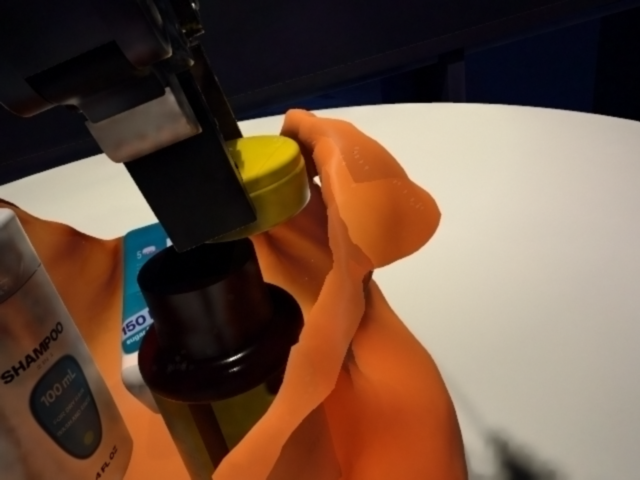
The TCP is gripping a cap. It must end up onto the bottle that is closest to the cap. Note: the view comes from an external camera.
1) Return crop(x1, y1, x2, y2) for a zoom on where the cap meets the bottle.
crop(40, 0, 420, 380)
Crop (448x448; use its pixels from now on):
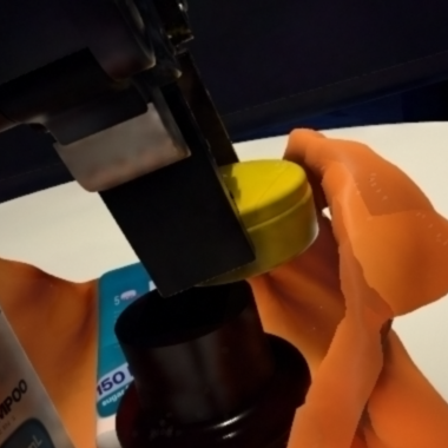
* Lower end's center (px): (238, 244)
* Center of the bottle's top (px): (184, 306)
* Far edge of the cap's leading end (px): (227, 219)
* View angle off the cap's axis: 68°
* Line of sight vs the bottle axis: 64°
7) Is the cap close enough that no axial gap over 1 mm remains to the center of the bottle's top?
No
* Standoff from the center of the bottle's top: 8 mm
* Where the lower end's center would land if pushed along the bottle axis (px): (247, 273)
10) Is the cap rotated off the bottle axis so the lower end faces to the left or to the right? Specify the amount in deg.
Right, 1°
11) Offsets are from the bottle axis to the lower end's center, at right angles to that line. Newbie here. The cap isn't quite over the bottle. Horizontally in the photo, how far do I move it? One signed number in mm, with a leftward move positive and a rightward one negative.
+17 mm
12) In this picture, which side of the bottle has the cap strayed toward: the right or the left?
It has strayed toward the right.
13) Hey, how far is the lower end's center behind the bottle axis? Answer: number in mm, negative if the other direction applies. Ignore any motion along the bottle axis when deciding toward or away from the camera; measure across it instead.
+8
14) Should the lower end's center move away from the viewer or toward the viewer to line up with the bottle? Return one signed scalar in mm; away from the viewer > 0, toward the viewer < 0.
-8
